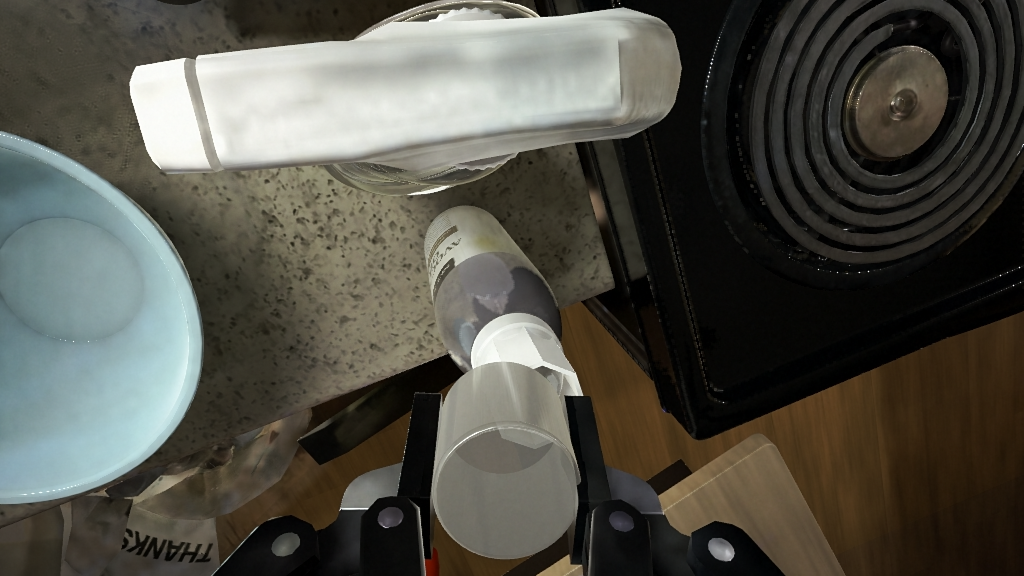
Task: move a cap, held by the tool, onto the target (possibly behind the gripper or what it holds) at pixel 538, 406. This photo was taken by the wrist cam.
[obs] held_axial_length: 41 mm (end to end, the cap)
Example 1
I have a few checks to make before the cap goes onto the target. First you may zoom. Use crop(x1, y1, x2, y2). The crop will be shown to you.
crop(320, 296, 600, 576)
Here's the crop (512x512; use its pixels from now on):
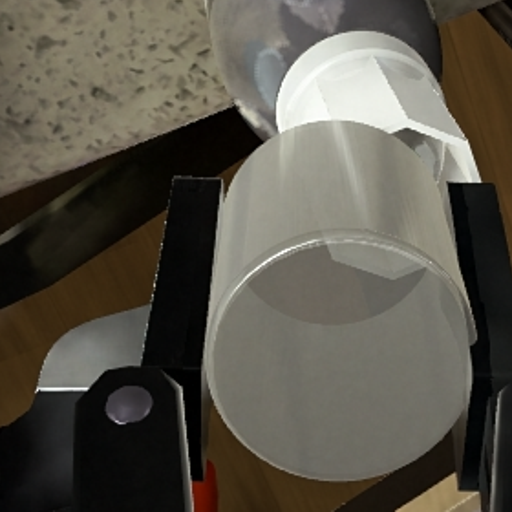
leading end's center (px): (333, 227)
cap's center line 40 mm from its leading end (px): (341, 358)
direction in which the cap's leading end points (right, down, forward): [-0.04, -0.18, 0.98]
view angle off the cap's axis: 23 deg
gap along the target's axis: 5.4 mm
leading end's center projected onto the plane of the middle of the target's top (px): (327, 210)

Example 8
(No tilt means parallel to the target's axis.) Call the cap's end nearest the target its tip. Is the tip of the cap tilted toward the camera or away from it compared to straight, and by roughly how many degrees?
Away from the camera, 10°

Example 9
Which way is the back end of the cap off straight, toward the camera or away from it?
Toward the camera, by 10°.

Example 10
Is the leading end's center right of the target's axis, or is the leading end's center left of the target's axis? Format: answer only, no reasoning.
left

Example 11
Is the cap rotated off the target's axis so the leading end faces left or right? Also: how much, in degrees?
right, 5 deg

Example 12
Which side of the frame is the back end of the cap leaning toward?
Left
